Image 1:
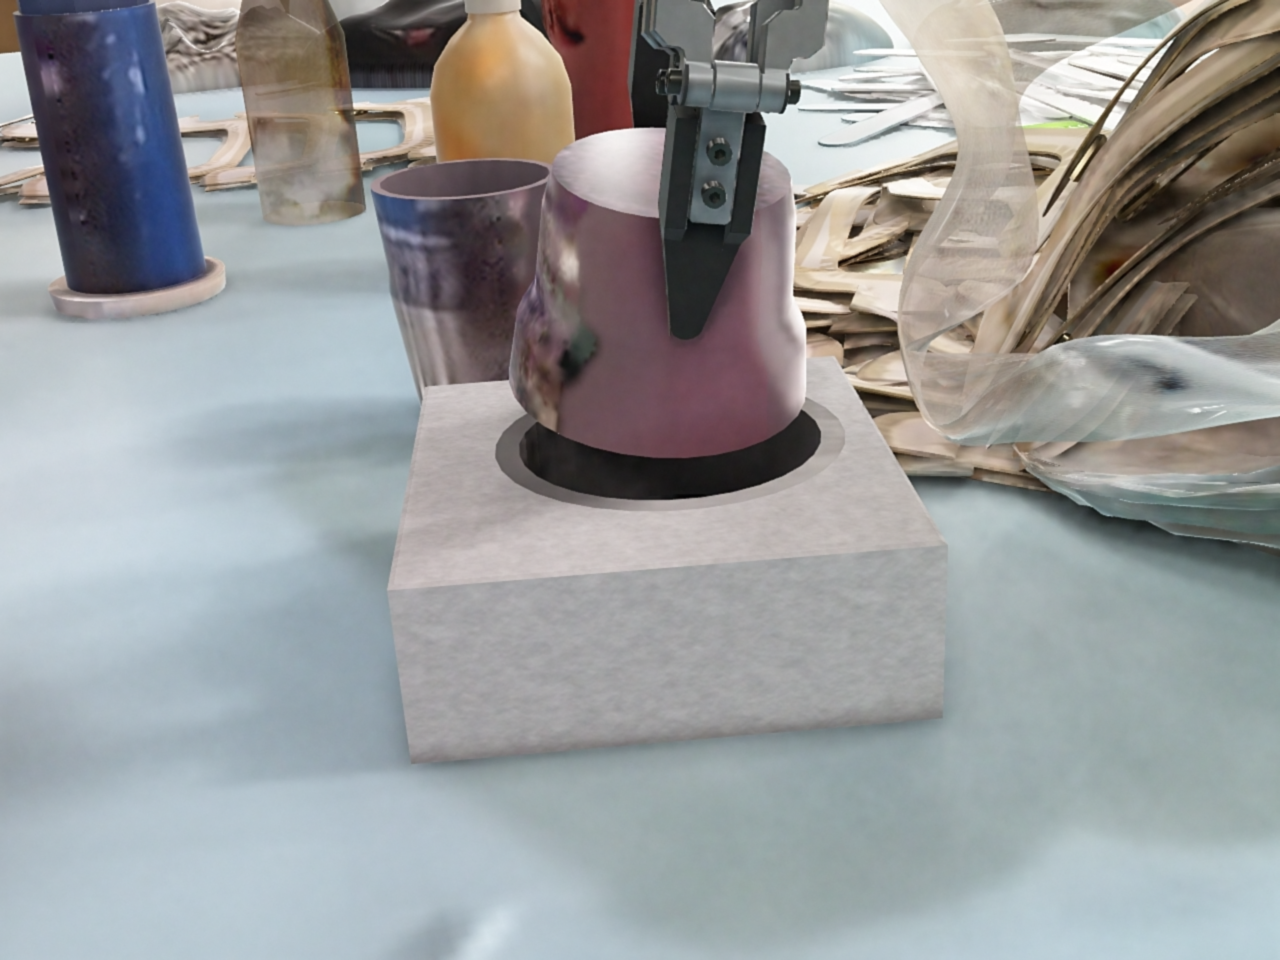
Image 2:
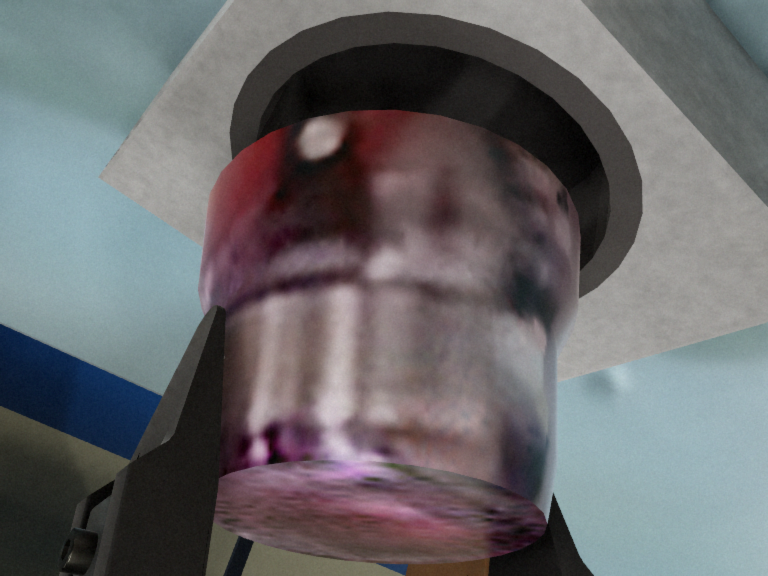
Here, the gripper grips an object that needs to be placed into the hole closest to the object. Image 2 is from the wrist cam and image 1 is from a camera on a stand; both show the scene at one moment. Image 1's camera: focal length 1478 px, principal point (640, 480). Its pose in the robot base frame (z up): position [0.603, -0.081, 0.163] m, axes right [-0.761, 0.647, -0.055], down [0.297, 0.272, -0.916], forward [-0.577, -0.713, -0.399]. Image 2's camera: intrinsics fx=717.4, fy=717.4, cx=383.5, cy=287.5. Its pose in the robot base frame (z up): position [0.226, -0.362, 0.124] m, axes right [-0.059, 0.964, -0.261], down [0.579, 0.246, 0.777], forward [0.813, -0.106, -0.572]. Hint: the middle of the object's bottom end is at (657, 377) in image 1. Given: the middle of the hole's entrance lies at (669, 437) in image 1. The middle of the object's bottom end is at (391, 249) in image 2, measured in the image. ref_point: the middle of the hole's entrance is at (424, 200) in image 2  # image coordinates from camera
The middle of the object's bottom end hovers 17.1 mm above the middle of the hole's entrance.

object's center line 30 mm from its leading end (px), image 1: (664, 279)
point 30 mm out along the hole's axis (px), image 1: (664, 336)
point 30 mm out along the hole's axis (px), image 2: (392, 298)
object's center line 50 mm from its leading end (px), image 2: (375, 463)
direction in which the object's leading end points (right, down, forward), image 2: [0.06, -0.83, 0.56]
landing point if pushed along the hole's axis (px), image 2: (409, 196)
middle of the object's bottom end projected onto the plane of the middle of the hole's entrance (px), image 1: (660, 434)
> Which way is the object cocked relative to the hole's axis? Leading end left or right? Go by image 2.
left
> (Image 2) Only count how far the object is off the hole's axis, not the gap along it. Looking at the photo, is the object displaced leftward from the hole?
Yes
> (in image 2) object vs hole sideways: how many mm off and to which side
3.8 mm, left
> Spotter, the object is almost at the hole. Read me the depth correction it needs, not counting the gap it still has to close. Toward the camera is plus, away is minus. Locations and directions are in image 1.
+2.9 mm
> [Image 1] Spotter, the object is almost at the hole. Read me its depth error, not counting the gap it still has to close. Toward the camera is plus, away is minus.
-2.9 mm
